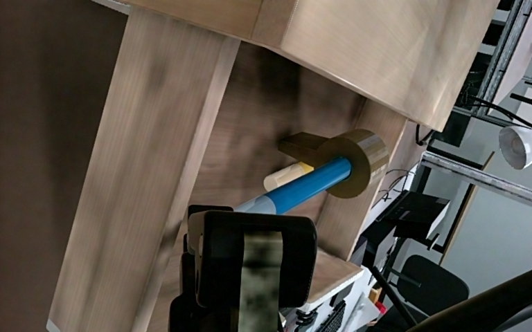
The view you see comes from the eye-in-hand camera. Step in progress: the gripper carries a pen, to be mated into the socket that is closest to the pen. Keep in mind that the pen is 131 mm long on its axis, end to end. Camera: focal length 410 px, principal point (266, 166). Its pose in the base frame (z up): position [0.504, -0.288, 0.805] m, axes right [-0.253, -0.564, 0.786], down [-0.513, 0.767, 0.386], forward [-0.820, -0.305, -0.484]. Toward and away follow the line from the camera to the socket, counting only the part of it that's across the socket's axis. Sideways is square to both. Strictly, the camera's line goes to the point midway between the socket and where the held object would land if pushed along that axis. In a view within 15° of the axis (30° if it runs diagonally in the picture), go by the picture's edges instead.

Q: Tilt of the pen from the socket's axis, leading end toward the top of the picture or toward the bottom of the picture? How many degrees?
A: 1° down
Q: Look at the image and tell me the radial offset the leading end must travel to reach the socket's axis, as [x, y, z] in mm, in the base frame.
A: [-2.9, 2.5, -2.8]
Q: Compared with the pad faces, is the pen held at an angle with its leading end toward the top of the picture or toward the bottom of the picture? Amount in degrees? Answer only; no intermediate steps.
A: 1° up
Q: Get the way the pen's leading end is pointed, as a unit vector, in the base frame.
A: [-0.64, -0.76, 0.02]
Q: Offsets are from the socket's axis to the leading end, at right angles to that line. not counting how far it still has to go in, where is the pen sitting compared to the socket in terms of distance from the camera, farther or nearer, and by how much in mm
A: nearer, 4.7 mm
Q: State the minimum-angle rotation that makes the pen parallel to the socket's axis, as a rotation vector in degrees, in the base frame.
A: [1, -1, 0]
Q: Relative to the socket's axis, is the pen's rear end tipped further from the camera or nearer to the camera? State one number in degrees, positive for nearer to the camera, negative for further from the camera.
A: -1
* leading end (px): (343, 166)
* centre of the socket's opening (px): (340, 168)
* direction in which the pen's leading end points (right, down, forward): [0.61, -0.25, 0.75]
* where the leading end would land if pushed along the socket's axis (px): (345, 165)
